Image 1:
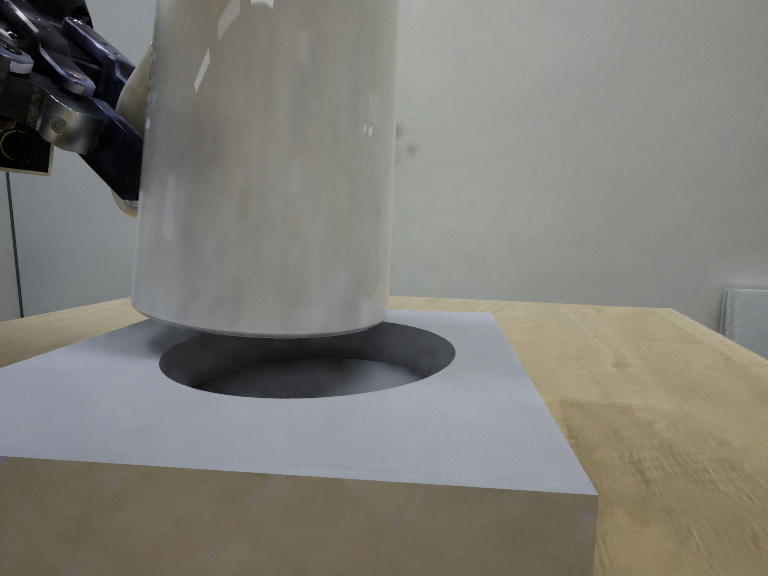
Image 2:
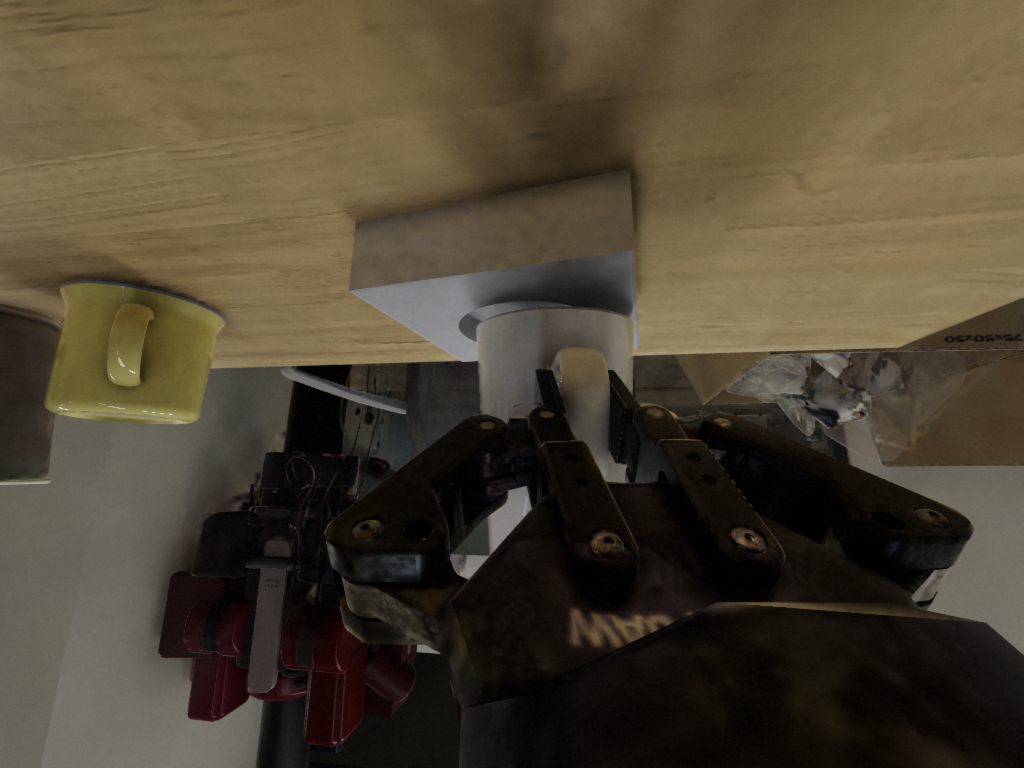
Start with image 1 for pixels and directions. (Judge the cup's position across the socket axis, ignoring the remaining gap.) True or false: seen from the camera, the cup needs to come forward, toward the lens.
True
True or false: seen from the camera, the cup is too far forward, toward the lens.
False
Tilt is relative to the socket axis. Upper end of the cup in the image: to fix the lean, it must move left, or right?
left
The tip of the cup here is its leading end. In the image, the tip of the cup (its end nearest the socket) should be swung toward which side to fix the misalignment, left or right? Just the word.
right
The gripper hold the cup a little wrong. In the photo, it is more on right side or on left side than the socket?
Left side
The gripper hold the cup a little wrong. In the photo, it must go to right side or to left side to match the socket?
Right side
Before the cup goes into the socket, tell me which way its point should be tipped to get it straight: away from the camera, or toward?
Toward
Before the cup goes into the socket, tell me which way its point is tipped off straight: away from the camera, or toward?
Away
